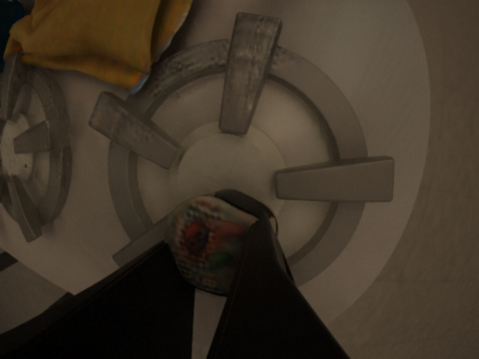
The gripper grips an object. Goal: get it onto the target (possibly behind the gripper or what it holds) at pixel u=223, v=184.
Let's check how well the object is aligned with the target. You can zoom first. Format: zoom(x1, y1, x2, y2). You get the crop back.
zoom(110, 60, 400, 350)
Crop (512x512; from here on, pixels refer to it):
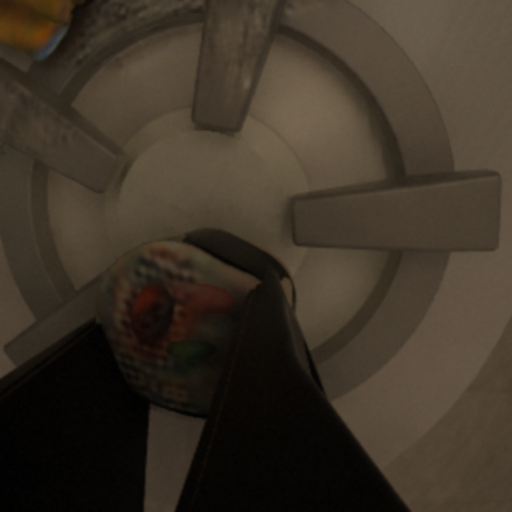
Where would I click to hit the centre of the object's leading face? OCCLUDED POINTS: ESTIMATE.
x=222, y=301
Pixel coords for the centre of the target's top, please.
x=199, y=219
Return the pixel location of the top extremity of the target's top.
x=198, y=129
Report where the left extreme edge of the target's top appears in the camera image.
x=116, y=216
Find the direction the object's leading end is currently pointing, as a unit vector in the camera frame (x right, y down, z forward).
[0.16, -0.19, 0.97]
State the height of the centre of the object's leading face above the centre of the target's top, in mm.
15.5
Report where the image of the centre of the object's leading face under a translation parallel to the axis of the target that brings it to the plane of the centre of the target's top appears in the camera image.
x=232, y=277
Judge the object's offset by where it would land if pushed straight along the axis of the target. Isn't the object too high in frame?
No
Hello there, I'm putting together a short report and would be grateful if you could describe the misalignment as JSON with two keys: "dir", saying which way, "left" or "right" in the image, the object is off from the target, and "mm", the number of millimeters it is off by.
{"dir": "right", "mm": 8.1}
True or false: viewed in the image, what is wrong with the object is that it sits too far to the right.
True
